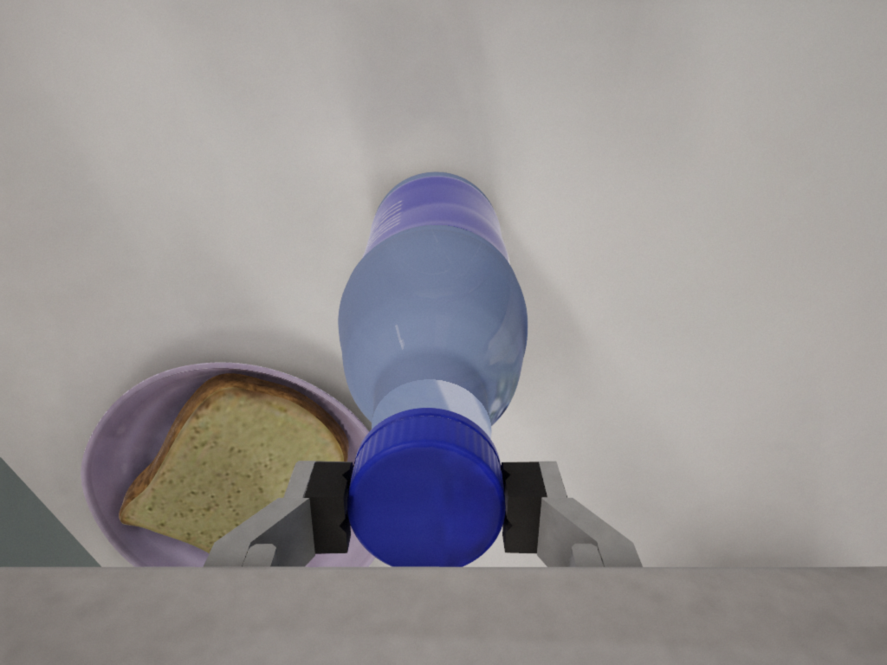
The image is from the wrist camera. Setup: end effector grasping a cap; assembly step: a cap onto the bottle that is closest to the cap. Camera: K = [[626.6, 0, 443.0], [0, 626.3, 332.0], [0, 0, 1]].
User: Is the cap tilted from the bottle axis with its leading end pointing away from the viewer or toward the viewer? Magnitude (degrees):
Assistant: away, 6 deg

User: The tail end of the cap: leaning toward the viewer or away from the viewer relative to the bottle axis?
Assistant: toward

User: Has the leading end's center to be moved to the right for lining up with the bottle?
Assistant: yes

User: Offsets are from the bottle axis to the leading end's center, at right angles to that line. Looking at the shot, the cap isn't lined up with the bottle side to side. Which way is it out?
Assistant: Left

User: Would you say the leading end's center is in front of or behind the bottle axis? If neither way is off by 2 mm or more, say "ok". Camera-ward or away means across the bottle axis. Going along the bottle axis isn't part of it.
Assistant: behind

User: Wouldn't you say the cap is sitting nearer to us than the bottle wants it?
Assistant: No

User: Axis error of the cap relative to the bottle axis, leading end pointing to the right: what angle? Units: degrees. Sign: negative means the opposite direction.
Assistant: 1
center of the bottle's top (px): x=432, y=431
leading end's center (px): x=427, y=473
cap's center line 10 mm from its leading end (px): x=426, y=493
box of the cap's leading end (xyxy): [355, 407, 501, 534]
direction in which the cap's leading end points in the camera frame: [0.00, -0.32, 0.95]
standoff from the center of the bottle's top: 10.7 mm
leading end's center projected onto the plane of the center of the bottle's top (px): x=428, y=450
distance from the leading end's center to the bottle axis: 6.7 mm
